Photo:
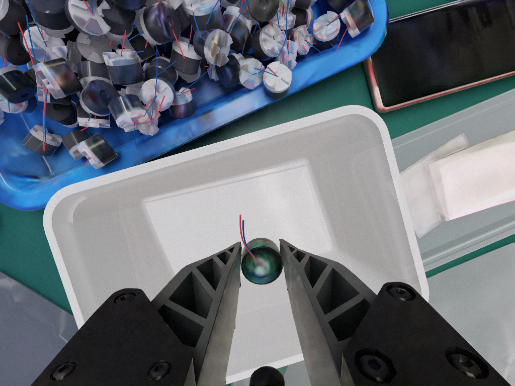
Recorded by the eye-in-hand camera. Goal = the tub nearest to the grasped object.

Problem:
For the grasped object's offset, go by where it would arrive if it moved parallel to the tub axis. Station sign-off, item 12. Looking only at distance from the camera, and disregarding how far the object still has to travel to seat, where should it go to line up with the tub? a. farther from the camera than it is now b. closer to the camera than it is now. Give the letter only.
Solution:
a

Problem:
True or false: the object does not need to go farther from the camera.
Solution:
False

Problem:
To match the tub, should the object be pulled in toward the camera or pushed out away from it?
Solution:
Pushed out

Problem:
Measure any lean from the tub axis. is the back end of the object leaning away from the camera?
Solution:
yes

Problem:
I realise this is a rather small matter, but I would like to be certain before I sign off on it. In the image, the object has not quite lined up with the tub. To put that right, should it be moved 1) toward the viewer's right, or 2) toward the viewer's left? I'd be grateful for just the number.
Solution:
2

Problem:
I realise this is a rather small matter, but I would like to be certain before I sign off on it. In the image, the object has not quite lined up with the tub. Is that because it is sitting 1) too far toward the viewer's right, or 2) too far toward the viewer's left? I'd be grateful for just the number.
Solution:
1
